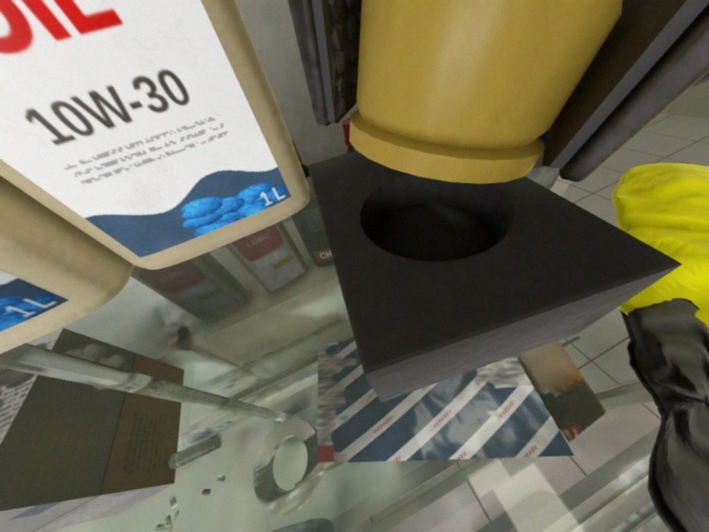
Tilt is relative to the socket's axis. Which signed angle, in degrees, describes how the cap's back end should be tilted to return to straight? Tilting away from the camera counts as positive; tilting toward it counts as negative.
-7.0°
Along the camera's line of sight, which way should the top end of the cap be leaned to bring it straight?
Toward the camera
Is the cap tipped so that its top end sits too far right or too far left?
right
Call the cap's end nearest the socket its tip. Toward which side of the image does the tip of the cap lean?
Left
